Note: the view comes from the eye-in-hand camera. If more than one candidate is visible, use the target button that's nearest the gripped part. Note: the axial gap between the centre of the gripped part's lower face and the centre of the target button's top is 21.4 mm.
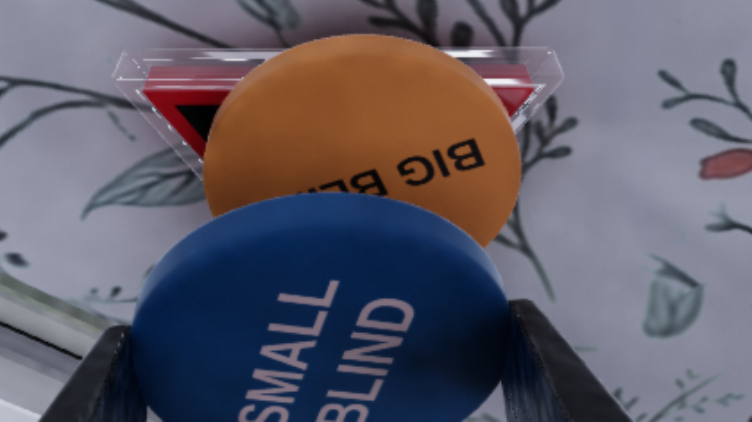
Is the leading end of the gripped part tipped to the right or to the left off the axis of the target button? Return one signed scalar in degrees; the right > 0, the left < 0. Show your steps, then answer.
Leading end at (322, 325)
10 mm back along its center line: (325, 393)
If it were straight, that would be at (320, 393)
The difference has a component of 5.0 px to the right
At about 8.17 px/mm, that's 5.0 / 8.17 = 0.6 mm
Its tail end leans asin(0.6 / 10) = 3° that way, so its leading end points to the left
So: -3
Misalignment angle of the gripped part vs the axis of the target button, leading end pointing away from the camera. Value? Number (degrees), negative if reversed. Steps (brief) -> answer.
If it were straight, the gripped part would be seen about 52° from end-on
It's seen about 52° from end-on
Its tail end leans 52 - 52 = 0°
So: 0
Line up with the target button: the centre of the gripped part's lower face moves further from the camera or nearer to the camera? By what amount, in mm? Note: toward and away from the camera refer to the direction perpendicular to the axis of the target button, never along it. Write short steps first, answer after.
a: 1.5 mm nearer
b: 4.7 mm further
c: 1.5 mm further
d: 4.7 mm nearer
Leading end at (322, 325), target button at (362, 187)
Gap along the axis ≈ 21.4 mm
Pushed straight on, it lands at (325, 209)
Its miss has a component of 22.3 px further from the camera
Scale that way ≈ 4.77 px/mm
Offset = 22.3 / 4.77 = 4.7 mm
So: d
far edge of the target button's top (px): (360, 296)
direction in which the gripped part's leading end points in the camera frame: [-0.06, -0.53, 0.84]
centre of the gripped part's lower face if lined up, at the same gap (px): (365, 301)
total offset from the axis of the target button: 7.3 mm
